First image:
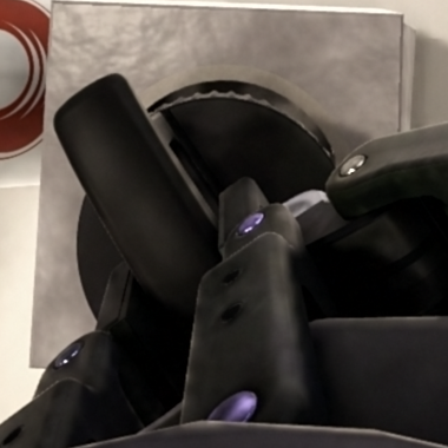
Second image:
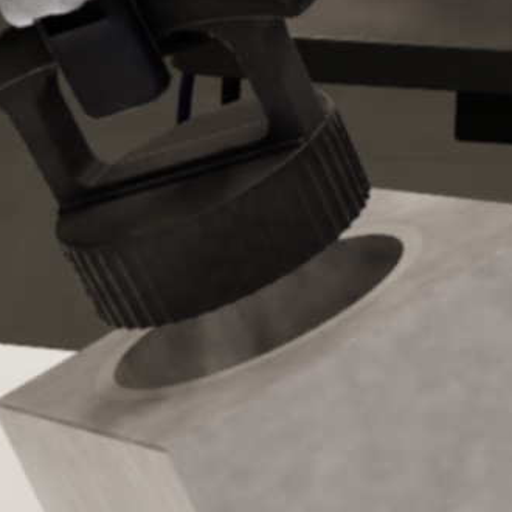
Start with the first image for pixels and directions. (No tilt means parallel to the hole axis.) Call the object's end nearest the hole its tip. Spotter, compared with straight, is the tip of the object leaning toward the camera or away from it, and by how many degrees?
Away from the camera, 4°
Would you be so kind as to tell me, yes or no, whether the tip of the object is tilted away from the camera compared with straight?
Yes
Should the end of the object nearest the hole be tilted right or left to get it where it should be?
right
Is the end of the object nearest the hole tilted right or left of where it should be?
left
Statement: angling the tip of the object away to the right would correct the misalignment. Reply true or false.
true
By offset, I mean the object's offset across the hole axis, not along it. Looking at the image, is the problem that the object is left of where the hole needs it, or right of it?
It's left of it.
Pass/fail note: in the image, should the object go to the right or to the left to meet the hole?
To the right
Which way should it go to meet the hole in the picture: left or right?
Right
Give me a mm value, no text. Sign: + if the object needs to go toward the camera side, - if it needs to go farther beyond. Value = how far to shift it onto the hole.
-0.8
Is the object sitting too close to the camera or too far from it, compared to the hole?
Too close
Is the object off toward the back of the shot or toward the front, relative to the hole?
Toward the front
